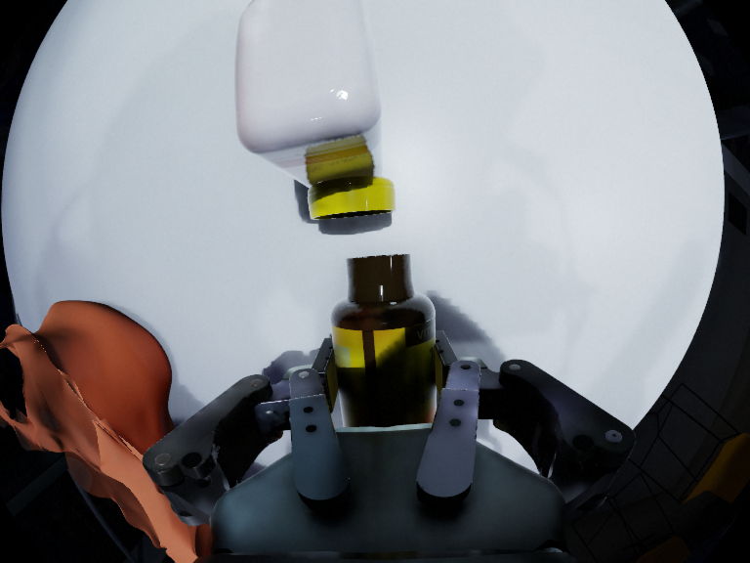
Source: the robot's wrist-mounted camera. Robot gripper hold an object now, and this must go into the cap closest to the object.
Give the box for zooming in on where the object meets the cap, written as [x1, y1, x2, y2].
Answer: [180, 160, 480, 460]
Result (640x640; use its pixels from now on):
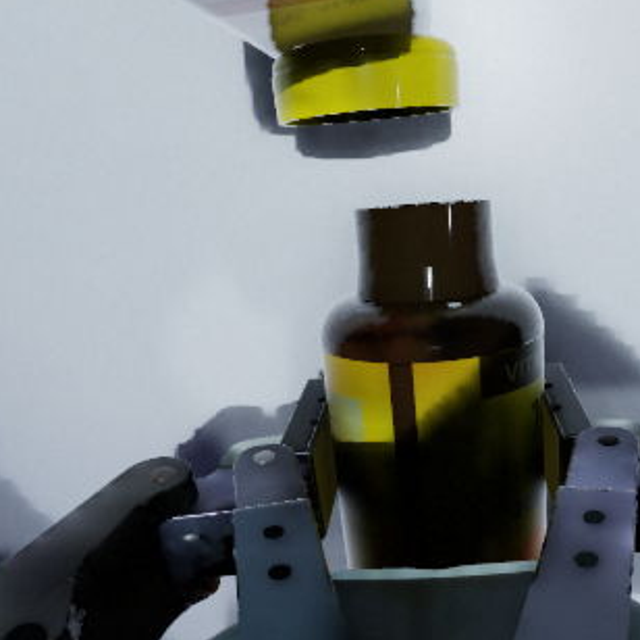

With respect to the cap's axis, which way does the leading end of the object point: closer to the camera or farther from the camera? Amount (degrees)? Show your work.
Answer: If it were straight, the object would be seen about 95° from end-on
It's seen about 91° from end-on
Its tail end leans 95 - 91 = 4° closer to the camera, so its leading end points farther from the camera
=> Farther, 4 degrees

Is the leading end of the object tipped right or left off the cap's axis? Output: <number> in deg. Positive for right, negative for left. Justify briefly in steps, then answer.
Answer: Leading end at (422, 203)
50 mm back along its center line: (437, 421)
If it were straight, that would be at (440, 415)
The difference has a component of 3.6 px left
At about 4.26 px/mm, that's 3.6 / 4.26 = 0.8 mm
Its tail end leans asin(0.8 / 50) = 1° that way, so its leading end points right
=> 1

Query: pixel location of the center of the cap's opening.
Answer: (369, 115)

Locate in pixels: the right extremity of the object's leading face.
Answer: (491, 199)

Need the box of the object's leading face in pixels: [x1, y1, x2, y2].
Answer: [352, 199, 491, 209]

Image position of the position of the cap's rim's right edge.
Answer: (454, 108)

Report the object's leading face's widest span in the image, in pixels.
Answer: 139 px

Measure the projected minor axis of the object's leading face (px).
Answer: 3 px

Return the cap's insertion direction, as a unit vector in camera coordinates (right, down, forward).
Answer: [-0.09, -0.98, -0.17]

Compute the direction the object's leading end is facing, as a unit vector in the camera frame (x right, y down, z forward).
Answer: [-0.07, -0.99, -0.10]

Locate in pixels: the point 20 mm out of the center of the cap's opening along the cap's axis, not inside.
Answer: (378, 206)

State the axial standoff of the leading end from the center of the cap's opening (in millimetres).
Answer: 20.2 mm

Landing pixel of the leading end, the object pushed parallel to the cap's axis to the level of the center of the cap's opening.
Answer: (414, 111)

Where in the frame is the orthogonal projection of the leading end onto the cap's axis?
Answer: (378, 207)
